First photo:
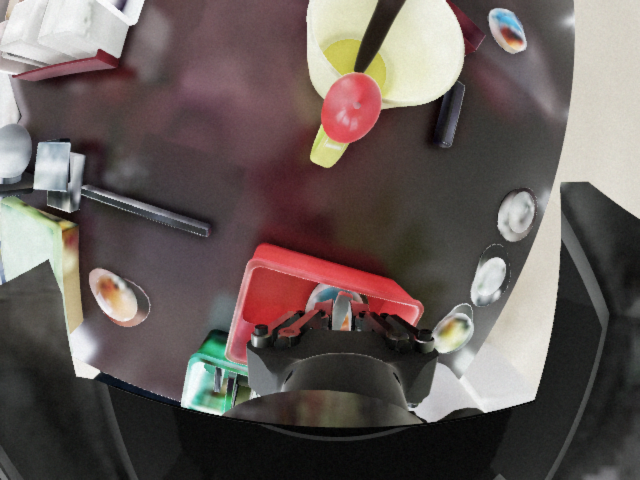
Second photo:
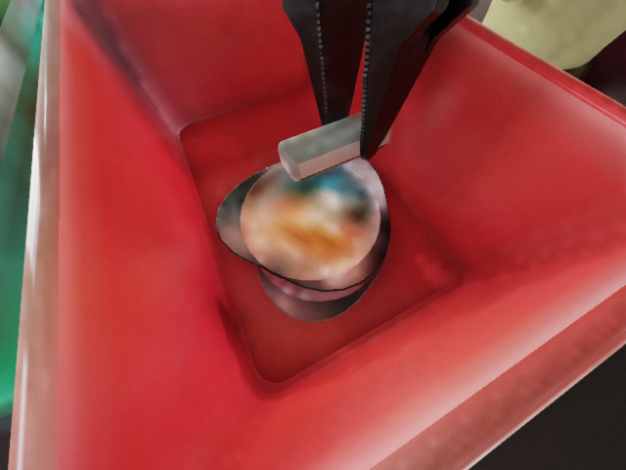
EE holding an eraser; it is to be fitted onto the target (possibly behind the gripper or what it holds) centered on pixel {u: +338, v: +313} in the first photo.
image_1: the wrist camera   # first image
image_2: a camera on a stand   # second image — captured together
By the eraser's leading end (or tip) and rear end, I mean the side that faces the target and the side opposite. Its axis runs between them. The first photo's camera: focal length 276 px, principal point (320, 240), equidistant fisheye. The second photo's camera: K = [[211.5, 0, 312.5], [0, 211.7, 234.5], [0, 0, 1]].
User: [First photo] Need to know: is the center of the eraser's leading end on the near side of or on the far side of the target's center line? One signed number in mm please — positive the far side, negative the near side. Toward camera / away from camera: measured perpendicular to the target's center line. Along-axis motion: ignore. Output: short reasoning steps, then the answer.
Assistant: The first photo: leading end at (339, 309), target at (338, 313)
The second photo: leading end at (336, 156), target at (312, 209)
Let g be the gap along the axis, d the offset away from the first photo's camera, and s the offset to the right in the first photo
s ≈ 2.7 mm
In the first photo it looks -3.2 mm out along the axis: 0.56 g + 0.83 d - 0.01 s = -3.2
In the second photo it looks 17.5 mm out along the axis: 0.52 g - 0.76 d - 0.38 s = 17.5
Solving: g = 15.1 mm, d = -14.0 mm
Answer: -14.0

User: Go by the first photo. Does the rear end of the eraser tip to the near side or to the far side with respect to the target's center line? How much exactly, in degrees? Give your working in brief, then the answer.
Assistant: Leading end at (339, 309)
10 mm back along its center line: (339, 314)
If it were straight, that would be at (341, 315)
The difference has a component of 1.5 px to the near side
At about 0.97 px/mm, that's 1.5 / 0.97 = 1.5 mm
Its rear end leans asin(1.5 / 10) = 9° that way, so its leading end points to the far side
Answer: Near side, 9°

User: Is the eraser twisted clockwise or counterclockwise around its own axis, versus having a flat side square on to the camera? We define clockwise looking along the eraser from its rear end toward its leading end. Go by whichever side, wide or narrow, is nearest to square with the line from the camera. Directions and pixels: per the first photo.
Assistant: Clockwise

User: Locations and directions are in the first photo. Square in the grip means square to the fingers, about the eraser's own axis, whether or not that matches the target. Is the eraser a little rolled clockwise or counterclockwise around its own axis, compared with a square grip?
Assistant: Clockwise

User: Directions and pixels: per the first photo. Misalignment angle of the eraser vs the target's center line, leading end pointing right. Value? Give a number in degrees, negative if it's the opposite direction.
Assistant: 10
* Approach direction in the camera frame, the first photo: [-0.13, -0.29, 0.95]
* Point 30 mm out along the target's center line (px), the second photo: (310, 146)
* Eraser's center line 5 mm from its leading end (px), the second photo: (336, 142)
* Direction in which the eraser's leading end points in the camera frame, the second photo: [0.11, 0.60, 0.79]
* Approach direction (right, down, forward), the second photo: [0.01, 0.42, 0.91]
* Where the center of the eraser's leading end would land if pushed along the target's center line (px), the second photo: (333, 184)
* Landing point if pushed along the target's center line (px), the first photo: (336, 301)
